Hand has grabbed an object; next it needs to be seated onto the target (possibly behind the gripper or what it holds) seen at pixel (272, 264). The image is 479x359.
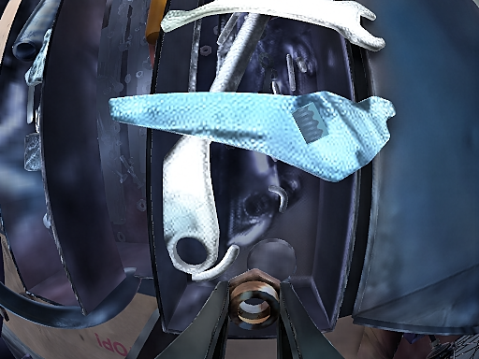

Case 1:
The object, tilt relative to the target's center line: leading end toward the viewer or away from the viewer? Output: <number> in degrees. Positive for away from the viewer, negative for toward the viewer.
4

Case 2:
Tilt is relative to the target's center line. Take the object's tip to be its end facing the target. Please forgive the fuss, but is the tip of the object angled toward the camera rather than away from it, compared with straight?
No

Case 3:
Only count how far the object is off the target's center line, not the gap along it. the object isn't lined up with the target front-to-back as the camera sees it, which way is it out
forward, toward the camera

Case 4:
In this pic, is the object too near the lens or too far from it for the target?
Too near
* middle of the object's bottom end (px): (254, 292)
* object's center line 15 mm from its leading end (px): (254, 310)
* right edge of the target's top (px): (296, 260)
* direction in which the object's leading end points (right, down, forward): [0.07, -0.01, 1.00]
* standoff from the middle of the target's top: 30.3 mm
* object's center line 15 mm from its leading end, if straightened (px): (255, 312)
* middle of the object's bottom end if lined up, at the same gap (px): (279, 292)
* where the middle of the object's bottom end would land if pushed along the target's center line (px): (252, 264)
